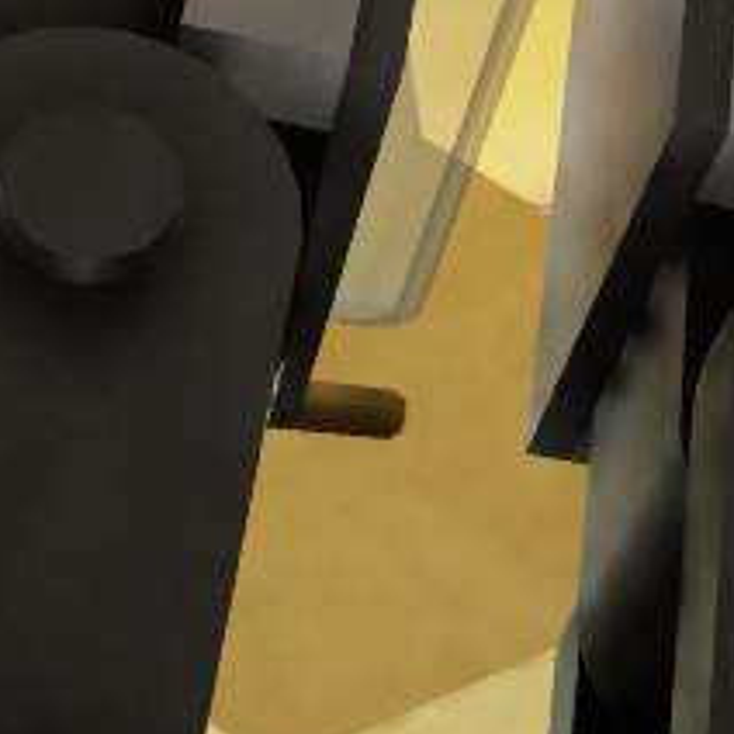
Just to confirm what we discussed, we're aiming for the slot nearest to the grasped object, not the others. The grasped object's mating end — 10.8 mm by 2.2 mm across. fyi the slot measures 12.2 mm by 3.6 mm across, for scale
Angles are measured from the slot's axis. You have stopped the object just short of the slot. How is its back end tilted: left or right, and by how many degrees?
Right, 4°

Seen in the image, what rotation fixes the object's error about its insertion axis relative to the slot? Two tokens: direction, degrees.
anticlockwise 12

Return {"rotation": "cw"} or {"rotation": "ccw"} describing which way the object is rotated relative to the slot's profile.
{"rotation": "cw"}

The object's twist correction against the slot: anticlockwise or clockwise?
The twist correction is anticlockwise.

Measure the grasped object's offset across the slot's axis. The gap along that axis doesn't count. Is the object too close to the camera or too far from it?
Too close
